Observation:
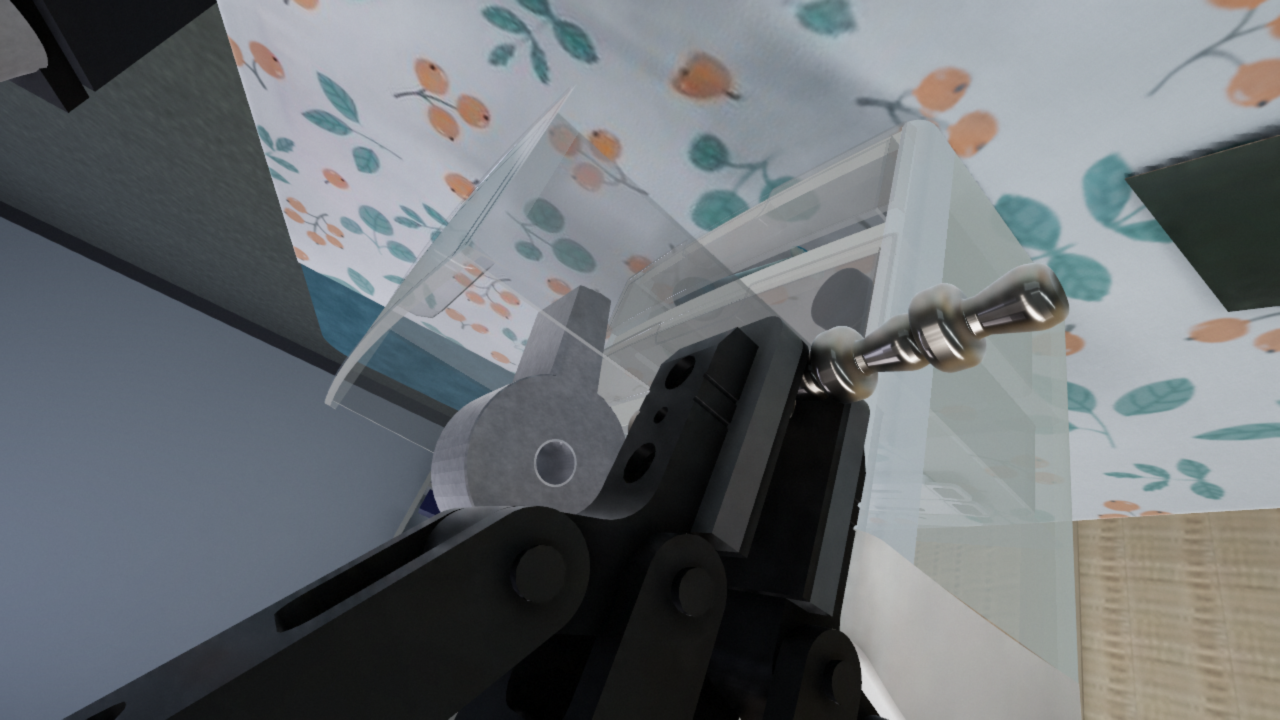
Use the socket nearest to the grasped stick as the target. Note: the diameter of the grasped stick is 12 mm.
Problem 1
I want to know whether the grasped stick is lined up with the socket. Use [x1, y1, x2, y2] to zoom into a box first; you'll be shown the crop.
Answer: [520, 290, 770, 540]
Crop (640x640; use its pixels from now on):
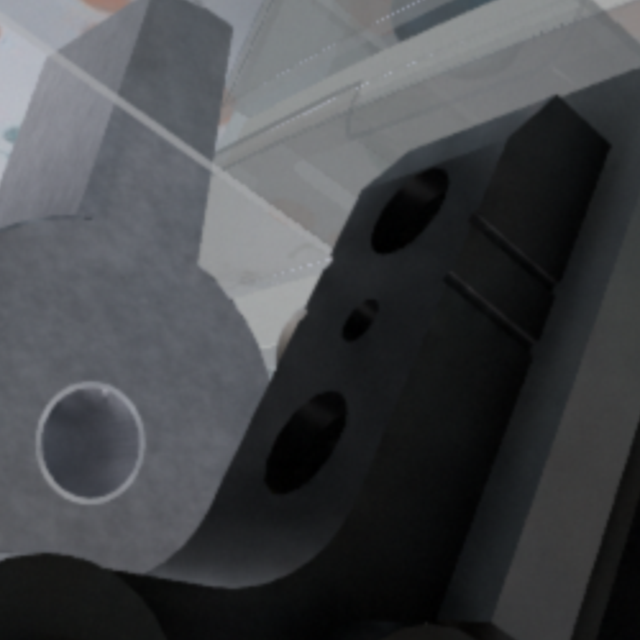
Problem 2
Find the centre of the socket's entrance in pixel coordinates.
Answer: (91,442)
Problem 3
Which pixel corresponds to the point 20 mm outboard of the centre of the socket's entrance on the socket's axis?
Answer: (178,431)
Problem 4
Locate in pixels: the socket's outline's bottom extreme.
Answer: (98,497)
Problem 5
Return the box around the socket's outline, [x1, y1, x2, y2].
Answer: [41, 387, 139, 498]
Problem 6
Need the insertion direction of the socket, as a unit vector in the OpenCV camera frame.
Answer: [-0.58, 0.21, 0.79]
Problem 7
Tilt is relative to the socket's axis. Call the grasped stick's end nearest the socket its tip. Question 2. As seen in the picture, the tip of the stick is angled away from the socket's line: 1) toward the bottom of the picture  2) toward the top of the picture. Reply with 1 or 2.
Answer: 1
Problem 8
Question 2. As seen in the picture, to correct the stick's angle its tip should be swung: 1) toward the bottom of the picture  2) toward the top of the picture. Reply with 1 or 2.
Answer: 2
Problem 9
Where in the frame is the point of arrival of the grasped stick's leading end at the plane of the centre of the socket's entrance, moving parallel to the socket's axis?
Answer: (69,414)
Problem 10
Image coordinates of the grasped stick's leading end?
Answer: (322,372)
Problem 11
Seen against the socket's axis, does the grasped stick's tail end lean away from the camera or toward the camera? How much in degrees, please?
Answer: 4.3° away
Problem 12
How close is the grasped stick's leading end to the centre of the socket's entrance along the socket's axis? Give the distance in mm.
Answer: 49.8 mm
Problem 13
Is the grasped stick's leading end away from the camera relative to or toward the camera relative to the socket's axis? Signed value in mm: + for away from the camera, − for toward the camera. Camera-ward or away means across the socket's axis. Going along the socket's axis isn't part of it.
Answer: -2.3
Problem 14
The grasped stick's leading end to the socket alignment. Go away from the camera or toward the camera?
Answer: Away
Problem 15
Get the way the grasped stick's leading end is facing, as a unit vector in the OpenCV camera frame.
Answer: [-0.62, 0.32, 0.72]
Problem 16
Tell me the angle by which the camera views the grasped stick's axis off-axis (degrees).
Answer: 41.4
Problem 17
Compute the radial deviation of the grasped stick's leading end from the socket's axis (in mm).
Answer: 4.3
